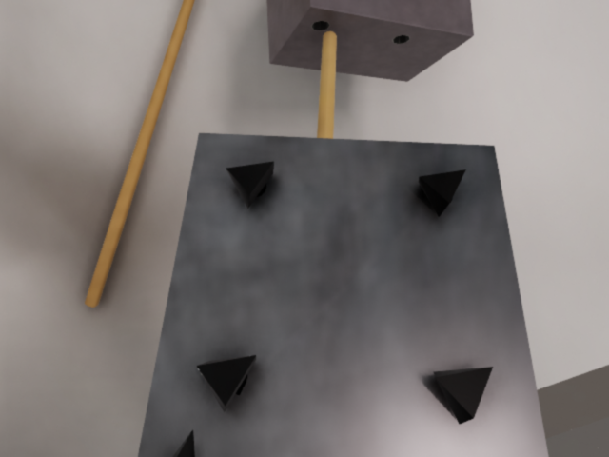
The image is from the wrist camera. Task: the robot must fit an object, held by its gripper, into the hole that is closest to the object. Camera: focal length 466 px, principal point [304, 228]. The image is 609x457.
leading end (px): [329, 33]
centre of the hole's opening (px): [320, 25]
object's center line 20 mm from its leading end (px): [327, 86]
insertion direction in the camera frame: [-0.05, -0.99, 0.10]
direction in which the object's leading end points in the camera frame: [0.05, -0.98, 0.20]
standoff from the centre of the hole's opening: 3.0 mm
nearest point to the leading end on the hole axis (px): [321, 34]
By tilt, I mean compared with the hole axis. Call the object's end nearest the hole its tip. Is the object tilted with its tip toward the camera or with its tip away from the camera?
It's tilted 6° with its tip away from the camera.
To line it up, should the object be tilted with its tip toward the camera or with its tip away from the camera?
Tilt it 6° with its tip toward the camera.
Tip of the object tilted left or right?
Right
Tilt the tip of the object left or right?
Left
